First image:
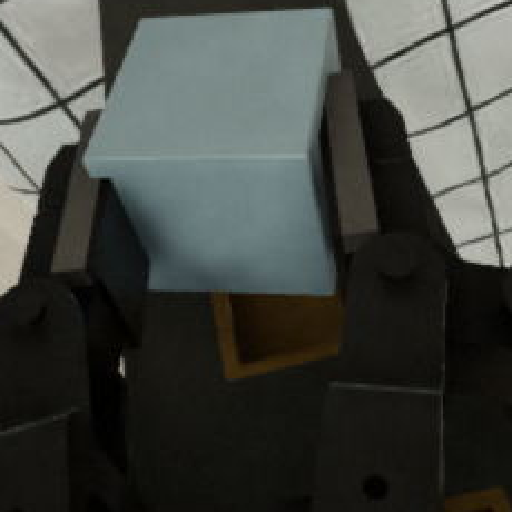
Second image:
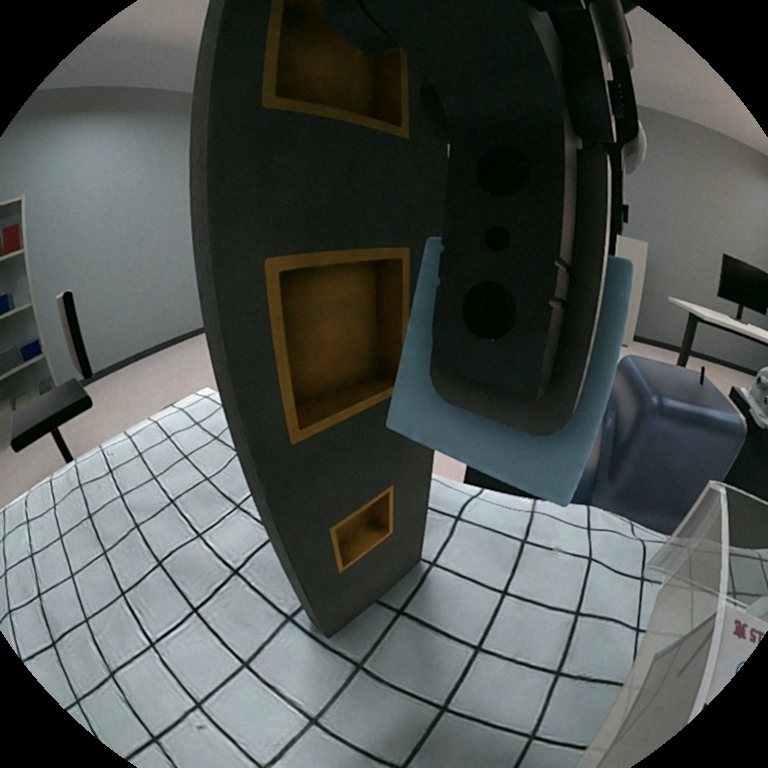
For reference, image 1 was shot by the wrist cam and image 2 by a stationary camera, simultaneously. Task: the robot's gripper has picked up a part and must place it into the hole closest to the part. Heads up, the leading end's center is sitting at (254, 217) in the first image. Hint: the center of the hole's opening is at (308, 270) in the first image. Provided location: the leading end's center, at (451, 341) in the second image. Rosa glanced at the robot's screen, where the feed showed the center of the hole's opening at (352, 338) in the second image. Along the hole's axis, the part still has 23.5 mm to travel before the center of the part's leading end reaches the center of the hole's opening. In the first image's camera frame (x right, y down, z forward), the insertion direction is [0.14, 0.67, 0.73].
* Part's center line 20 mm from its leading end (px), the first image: (233, 144)
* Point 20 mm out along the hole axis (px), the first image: (297, 210)
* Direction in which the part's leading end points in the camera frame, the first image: [0.17, 0.65, 0.74]
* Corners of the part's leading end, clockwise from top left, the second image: (425, 236), (495, 285), (465, 411), (383, 426)
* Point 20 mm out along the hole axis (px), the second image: (414, 357)
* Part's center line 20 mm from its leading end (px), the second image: (536, 364)
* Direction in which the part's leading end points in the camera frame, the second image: [-0.74, -0.28, 0.62]
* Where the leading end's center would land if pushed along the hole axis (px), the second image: (377, 322)
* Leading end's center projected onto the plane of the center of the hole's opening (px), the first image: (270, 288)

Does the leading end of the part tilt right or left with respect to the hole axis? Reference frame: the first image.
Right

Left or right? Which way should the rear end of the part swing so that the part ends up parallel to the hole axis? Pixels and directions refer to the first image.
Right

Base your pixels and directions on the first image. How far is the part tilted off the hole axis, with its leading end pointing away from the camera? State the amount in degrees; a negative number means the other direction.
1

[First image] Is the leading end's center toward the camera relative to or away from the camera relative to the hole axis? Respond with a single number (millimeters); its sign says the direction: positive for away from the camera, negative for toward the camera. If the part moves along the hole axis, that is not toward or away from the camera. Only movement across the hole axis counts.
-2.7

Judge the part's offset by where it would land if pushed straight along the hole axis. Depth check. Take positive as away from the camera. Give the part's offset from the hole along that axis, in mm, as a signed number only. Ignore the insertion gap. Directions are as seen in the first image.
-2.7

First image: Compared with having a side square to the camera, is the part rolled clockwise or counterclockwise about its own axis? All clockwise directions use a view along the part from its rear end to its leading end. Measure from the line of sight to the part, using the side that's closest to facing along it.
Clockwise

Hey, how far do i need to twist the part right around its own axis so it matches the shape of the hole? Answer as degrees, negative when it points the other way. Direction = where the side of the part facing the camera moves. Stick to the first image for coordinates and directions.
20

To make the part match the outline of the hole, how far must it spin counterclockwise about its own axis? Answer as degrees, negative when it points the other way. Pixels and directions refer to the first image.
20

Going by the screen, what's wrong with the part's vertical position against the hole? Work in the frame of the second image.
It's high

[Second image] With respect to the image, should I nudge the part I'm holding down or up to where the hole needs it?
down

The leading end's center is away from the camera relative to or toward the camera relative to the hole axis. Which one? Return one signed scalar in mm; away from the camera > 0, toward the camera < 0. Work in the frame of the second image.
7.2

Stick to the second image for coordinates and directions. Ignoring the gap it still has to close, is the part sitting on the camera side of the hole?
No

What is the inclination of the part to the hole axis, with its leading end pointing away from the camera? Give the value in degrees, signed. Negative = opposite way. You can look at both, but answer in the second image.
-2

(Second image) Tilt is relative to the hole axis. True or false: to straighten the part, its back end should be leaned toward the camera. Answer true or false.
true
